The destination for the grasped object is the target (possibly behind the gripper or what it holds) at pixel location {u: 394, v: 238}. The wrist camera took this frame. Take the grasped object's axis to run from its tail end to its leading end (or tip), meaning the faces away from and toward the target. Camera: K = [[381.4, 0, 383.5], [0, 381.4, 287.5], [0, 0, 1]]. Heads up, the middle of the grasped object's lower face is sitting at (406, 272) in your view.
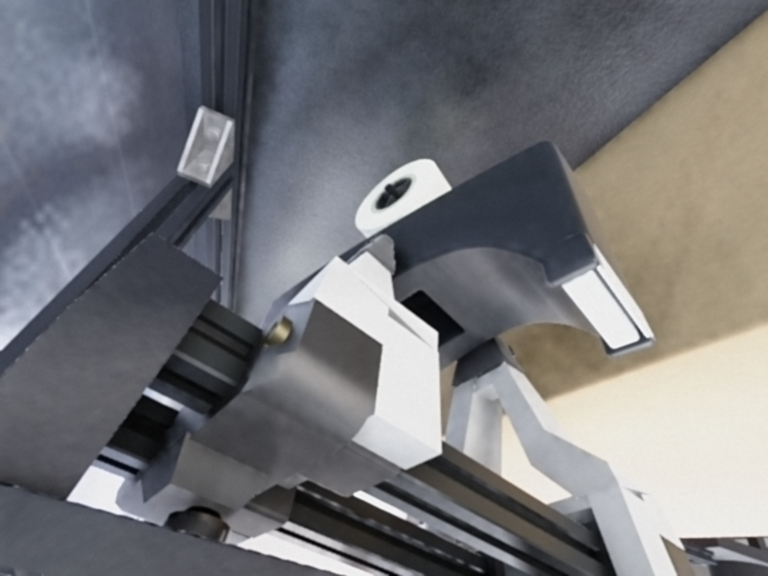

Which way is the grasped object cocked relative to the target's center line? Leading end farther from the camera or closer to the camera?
Farther
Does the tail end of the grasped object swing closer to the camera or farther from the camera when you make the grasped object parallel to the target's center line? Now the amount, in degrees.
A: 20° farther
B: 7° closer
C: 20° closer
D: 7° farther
D
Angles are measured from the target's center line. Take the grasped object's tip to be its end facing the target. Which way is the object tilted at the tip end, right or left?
Left
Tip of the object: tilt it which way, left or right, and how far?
3° to the right
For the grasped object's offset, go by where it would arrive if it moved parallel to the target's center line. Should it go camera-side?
Yes.
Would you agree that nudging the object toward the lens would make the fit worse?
No
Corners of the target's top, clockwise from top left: (371, 230), (394, 219), (417, 246), (394, 256)
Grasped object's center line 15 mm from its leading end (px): (403, 294)
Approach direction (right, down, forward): [0.20, -0.74, 0.64]
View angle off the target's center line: 42°
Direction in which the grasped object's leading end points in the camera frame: [0.14, -0.67, 0.73]
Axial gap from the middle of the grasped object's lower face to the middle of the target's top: 19 mm
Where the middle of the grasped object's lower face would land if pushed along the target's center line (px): (412, 244)
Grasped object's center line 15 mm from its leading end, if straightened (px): (400, 297)
